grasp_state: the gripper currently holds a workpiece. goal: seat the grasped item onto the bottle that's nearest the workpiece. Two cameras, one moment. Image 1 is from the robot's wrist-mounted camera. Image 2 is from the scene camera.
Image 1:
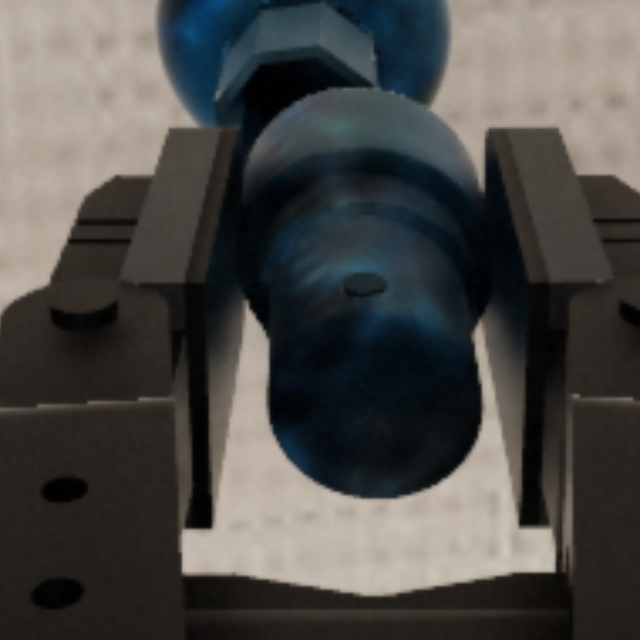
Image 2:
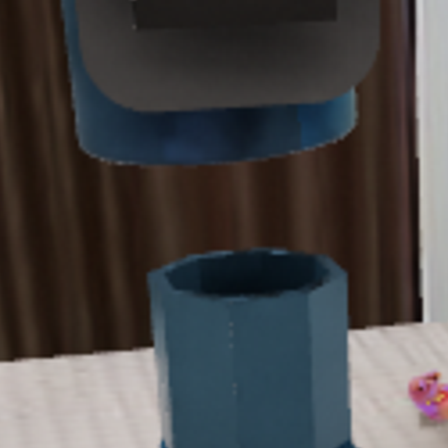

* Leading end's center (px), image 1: [361, 193]
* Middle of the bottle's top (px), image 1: [298, 126]
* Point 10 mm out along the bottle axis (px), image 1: [295, 160]
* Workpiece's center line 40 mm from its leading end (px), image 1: [362, 396]
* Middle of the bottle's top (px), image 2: [245, 272]
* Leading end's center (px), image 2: [219, 138]
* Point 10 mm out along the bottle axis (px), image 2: [238, 167]
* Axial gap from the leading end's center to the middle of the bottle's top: 14 mm
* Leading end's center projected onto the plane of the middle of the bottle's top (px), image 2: [229, 294]
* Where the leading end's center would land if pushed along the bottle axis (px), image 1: [360, 143]
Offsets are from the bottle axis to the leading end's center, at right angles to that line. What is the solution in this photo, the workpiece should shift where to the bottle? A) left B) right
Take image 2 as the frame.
B
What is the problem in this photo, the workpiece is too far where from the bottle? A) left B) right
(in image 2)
A
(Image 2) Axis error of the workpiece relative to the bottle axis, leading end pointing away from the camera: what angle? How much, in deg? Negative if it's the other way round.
0
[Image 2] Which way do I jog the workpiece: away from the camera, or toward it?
away
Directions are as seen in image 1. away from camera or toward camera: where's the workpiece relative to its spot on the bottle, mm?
away from camera, 2 mm
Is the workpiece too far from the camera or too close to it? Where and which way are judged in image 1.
Too far from the camera, by 2 mm.
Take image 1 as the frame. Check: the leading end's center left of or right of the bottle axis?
Right
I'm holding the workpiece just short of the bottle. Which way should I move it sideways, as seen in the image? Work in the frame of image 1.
Left.
